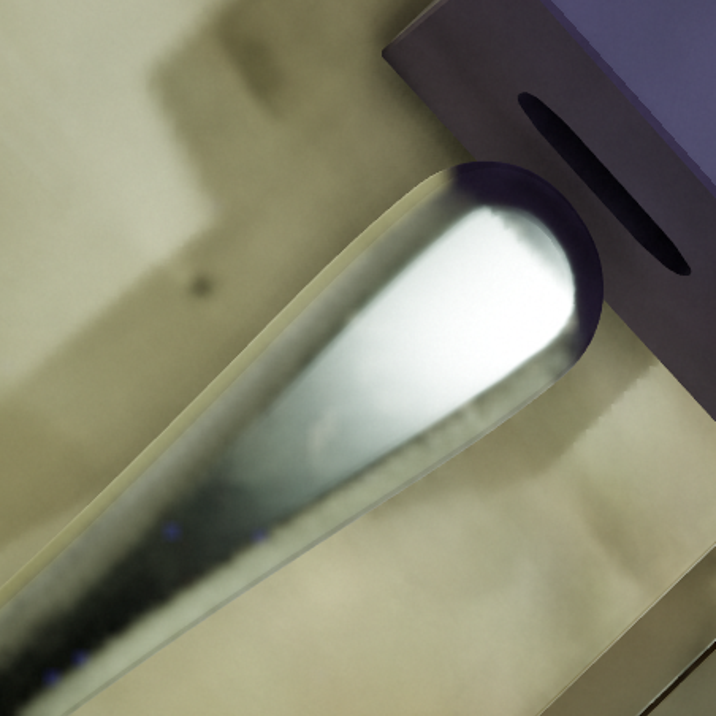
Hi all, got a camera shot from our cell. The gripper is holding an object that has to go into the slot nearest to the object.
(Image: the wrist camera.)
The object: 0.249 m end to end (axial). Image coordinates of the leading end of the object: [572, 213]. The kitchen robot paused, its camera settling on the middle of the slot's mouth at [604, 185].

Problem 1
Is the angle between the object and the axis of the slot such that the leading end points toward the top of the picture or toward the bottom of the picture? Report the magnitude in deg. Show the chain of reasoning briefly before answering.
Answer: Leading end at [572, 213]
50 mm back along its center line: [208, 511]
If it were straight, that would be at [235, 543]
The difference has a component of 39.5 px toward the top of the picture
At about 9.97 px/mm, that's 39.5 / 9.97 = 4.0 mm
Its tail end leans asin(4.0 / 50) = 5° that way, so its leading end points toward the bottom of the picture
Final answer: 5 deg down
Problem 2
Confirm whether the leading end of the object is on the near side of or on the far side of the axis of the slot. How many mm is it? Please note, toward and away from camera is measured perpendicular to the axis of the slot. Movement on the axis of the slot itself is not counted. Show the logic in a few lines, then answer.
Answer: Leading end at [572, 213], slot at [604, 185]
Gap along the axis ≈ 3.1 mm
Pushed straight in, it lands at [593, 193]
Its miss has a component of 13.1 px to the far side
Scale that way ≈ 3.53 px/mm
Offset = 13.1 / 3.53 = 3.7 mm
Final answer: 3.7 mm to the far side
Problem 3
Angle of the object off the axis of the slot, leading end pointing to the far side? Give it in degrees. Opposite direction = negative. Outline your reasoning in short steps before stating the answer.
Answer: If it were straight, the object would be seen about 71° from end-on
It's seen about 60° from end-on
Its tail end leans 71 - 60 = 11° to the near side, so its leading end points to the far side
Final answer: 11
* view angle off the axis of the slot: 69 deg
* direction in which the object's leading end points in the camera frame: [0.77, -0.60, 0.20]
